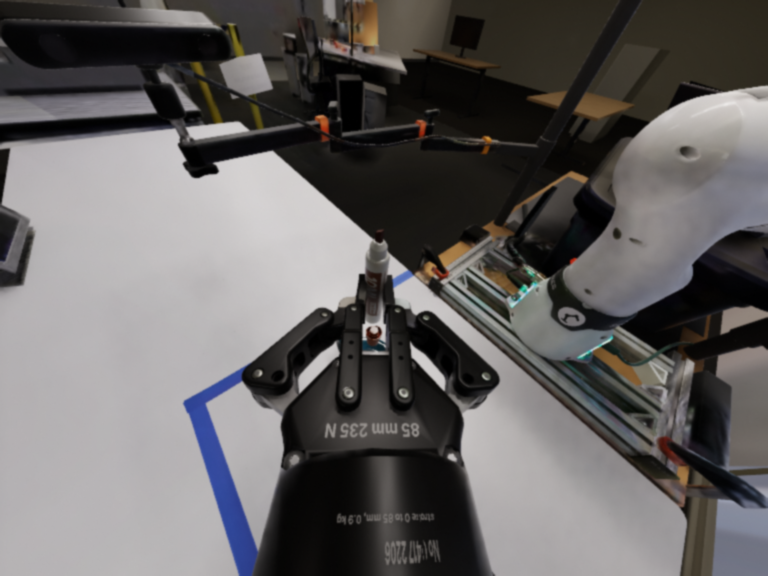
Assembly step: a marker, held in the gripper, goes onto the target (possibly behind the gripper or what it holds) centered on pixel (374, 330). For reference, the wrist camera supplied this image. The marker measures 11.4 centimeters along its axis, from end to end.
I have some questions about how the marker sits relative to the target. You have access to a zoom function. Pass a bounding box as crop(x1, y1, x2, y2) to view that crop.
crop(320, 270, 420, 370)
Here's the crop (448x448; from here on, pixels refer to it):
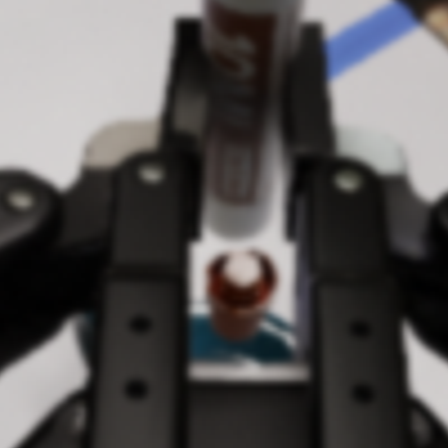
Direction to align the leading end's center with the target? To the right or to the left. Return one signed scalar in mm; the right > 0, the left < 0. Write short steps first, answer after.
Leading end at (236,206), target at (243,268)
Gap along the axis ≈ 26.1 mm
Pushed straight on, it lands at (230,260)
Its miss has a component of 14.2 px to the left
Scale that way ≈ 4.0 px/mm
Offset = 14.2 / 4.0 = 3.6 mm
So: 3.6
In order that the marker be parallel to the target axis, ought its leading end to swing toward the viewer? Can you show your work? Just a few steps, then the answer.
Leading end at (236,206)
50 mm back along its center line: (246,83)
If it were straight, that would be at (251,71)
The difference has a component of 11.6 px toward the viewer
At about 4.12 px/mm, that's 11.6 / 4.12 = 2.8 mm
Its top leans asin(2.8 / 50) = 3° that way, so its leading end points away from the viewer
So: yes
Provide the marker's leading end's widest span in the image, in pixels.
77 px
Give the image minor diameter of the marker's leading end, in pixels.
69 px
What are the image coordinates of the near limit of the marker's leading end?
(231,241)
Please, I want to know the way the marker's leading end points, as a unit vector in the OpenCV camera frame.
[-0.08, 0.57, 0.82]
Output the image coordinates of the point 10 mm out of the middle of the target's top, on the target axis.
(245,249)
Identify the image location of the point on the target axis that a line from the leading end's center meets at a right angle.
(250,215)
